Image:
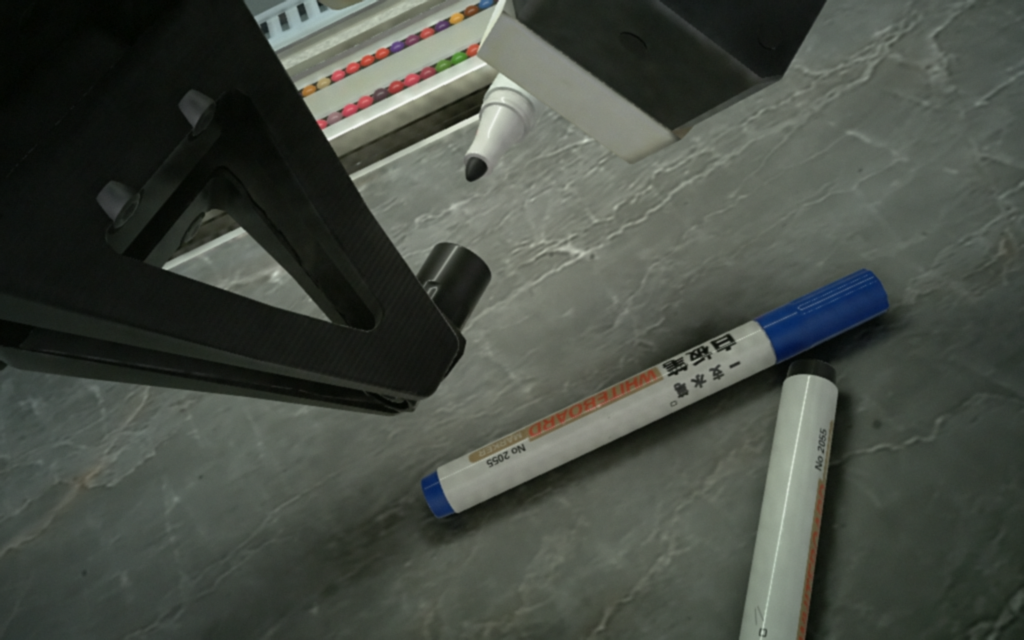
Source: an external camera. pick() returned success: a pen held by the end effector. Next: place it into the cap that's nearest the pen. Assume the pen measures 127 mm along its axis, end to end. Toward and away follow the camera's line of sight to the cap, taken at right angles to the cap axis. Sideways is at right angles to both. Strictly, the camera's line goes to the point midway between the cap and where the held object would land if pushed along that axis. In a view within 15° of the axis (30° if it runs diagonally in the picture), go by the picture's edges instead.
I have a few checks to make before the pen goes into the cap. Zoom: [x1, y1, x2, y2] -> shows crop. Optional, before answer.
[310, 40, 600, 330]
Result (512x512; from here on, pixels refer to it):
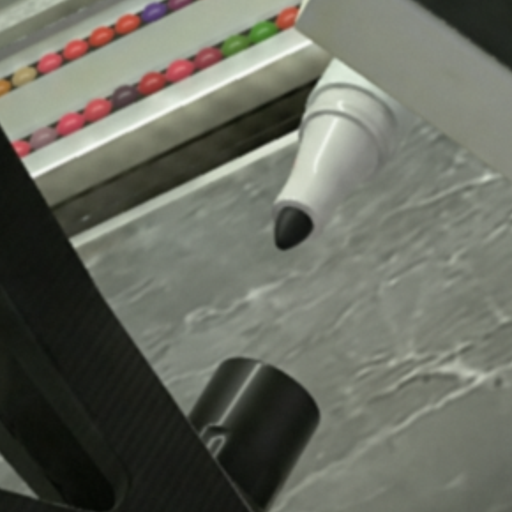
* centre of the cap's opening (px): (268, 395)
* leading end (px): (280, 247)
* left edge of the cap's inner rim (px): (225, 368)
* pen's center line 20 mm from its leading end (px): (342, 144)
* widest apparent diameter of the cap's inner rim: 101 px
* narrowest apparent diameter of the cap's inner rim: 48 px
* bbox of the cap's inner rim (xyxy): [223, 361, 314, 428]
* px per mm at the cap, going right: 8.3
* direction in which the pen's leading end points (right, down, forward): [-0.37, 0.75, -0.54]
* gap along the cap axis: 14.8 mm
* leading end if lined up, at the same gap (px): (321, 307)
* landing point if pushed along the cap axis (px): (223, 337)
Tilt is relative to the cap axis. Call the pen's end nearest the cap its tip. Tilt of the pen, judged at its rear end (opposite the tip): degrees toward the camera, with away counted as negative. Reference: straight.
-6°
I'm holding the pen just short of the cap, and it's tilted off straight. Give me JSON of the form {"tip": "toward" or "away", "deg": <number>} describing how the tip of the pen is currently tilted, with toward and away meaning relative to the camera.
{"tip": "toward", "deg": 6}
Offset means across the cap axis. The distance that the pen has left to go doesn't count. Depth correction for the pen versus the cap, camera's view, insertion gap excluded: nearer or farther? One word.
farther
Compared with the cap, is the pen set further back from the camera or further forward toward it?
Further forward
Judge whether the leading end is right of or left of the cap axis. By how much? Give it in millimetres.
8.2 mm left
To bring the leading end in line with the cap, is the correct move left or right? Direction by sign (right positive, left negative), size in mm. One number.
8.2
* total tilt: 6°
